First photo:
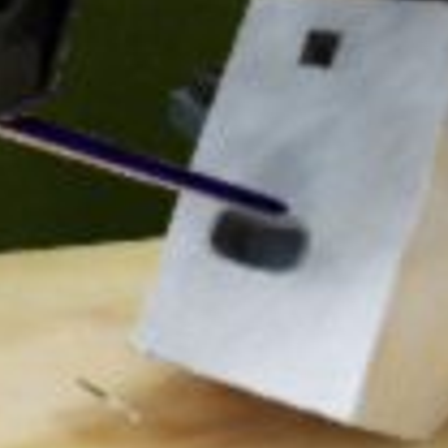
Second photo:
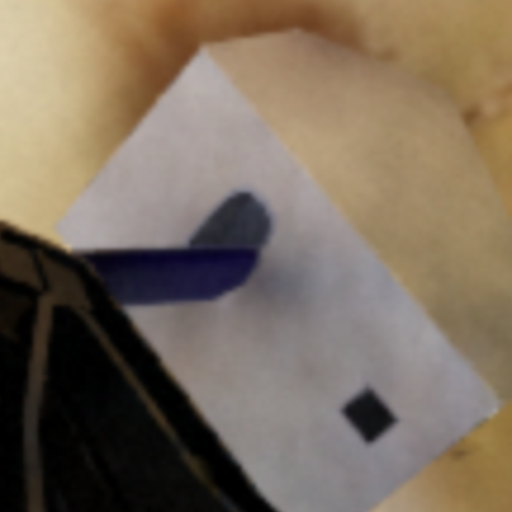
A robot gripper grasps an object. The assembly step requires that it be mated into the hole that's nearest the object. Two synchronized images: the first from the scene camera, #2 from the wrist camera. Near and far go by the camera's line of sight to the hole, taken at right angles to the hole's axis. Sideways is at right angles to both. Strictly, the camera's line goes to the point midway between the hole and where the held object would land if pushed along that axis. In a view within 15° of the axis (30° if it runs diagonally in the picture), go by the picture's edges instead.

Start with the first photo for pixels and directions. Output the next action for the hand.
Tilt the object's rear end 9° up in the image and 7° closer to the camera, pivoting on its leading end. Move the object 5 mm down in the image. Then guide it straight in.
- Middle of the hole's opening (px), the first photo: [255, 238]
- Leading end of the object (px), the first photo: [271, 208]
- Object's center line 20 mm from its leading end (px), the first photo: [177, 177]
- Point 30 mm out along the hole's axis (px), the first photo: [136, 172]
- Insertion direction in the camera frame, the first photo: [0.41, 0.35, 0.84]
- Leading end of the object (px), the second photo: [242, 272]
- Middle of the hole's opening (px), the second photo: [226, 240]
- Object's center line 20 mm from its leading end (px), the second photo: [164, 277]
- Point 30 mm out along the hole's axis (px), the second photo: [97, 289]
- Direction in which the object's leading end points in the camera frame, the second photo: [0.56, -0.02, 0.83]
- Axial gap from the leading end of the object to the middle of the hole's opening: 0 mm
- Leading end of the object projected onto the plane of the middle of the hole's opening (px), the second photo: [243, 271]
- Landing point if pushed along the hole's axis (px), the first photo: [272, 208]

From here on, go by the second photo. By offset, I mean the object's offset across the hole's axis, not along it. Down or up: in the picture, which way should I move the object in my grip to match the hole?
up
